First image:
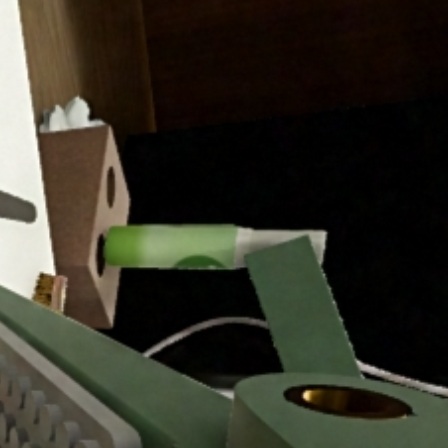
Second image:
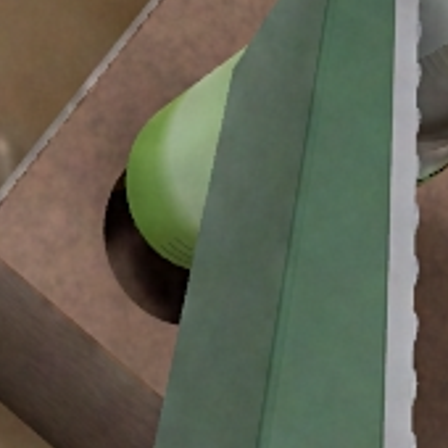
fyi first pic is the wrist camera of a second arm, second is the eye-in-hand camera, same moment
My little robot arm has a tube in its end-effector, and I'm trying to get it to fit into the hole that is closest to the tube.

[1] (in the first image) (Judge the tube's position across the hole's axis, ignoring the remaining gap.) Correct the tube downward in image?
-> Yes

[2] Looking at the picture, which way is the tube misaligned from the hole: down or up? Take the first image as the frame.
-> Up

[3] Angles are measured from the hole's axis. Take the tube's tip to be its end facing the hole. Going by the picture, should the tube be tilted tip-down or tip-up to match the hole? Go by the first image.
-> tip-down

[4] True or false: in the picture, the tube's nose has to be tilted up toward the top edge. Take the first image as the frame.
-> False
